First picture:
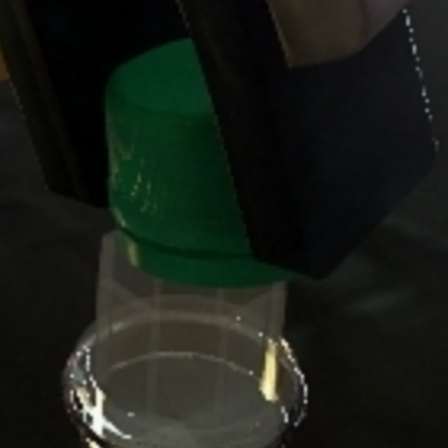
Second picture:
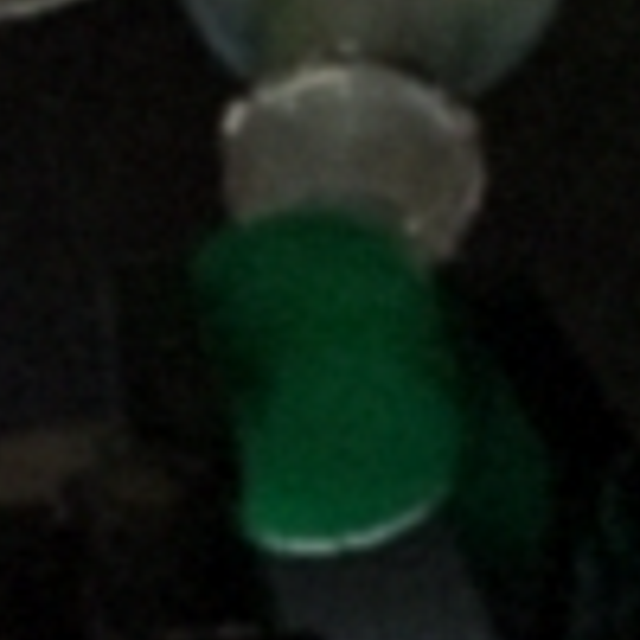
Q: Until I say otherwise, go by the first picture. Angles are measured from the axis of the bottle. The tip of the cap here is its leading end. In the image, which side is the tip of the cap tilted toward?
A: Right

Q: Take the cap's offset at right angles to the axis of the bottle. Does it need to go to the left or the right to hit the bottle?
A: left

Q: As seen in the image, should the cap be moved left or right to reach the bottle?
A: Left

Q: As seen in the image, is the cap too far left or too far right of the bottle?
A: Too far right

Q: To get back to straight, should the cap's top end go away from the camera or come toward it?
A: Toward

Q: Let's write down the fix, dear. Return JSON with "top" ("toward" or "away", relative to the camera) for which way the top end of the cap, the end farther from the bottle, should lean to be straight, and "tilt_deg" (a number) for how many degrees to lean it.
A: {"top": "toward", "tilt_deg": 9}
